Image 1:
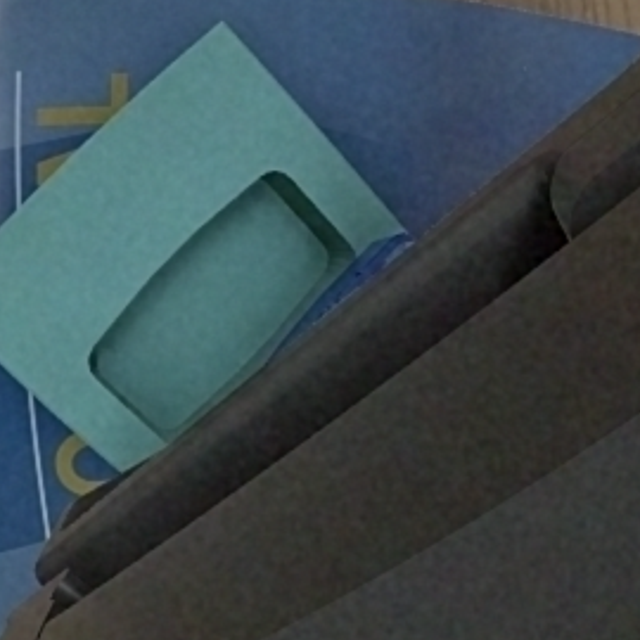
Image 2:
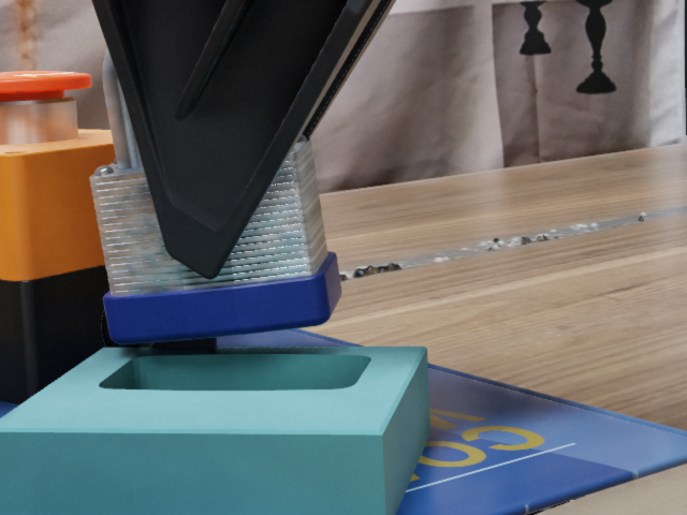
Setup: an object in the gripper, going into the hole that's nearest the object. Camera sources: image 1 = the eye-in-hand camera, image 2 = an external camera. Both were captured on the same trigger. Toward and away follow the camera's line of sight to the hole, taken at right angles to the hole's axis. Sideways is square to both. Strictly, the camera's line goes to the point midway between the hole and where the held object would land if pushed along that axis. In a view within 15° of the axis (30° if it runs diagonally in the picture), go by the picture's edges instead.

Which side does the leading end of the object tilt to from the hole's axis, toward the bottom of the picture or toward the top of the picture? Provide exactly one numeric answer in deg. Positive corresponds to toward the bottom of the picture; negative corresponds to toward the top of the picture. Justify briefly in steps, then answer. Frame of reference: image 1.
Leading end at (342, 365)
10 mm back along its center line: (363, 367)
If it were straight, that would be at (363, 373)
The difference has a component of 5.4 px toward the top of the picture
At about 5.28 px/mm, that's 5.4 / 5.28 = 1.0 mm
Its back end leans asin(1.0 / 10) = 6° that way, so its leading end points toward the bottom of the picture
=> 6
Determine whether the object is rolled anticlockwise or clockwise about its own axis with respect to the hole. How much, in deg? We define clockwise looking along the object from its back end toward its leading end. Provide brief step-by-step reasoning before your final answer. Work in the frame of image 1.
Across its leading end, its midline runs from (262, 464) to (416, 272)
Matched to the hole, that would run from (259, 461) to (419, 275)
So it's rolled about 2° anticlockwise
=> Anticlockwise, 2°
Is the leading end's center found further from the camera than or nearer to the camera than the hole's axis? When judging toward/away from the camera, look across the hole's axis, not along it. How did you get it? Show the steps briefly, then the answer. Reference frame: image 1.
Image 1: leading end at (342, 365), hole at (227, 309)
Image 2: leading end at (229, 322), hole at (237, 371)
Let g be the gap along the axis, d the offset away from image 1's camera, and s the offset downward in image 1
s ≈ 2.0 mm
In image 1 it looks 25.6 mm out along the axis: 0.26 g + 0.97 d - 0.03 s = 25.6
In image 2 it looks 11.5 mm out along the axis: 0.97 g + 0.24 d + 0.03 s = 11.5
Solving: g = 5.6 mm, d = 24.9 mm
=> Further
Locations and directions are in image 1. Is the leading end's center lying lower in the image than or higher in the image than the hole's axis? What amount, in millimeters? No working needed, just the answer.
Lower, 2.0 mm
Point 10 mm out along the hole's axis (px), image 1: (240, 314)
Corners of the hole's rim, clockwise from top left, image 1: (271, 156), (369, 265), (186, 461), (73, 358)
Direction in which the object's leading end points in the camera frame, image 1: [-0.39, 0.01, 0.92]
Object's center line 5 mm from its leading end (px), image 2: (225, 301)
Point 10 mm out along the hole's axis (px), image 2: (234, 326)
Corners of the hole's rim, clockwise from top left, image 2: (89, 390), (137, 354), (375, 353), (351, 391)
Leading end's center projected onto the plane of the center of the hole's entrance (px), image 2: (230, 345)
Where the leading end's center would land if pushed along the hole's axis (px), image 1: (332, 361)
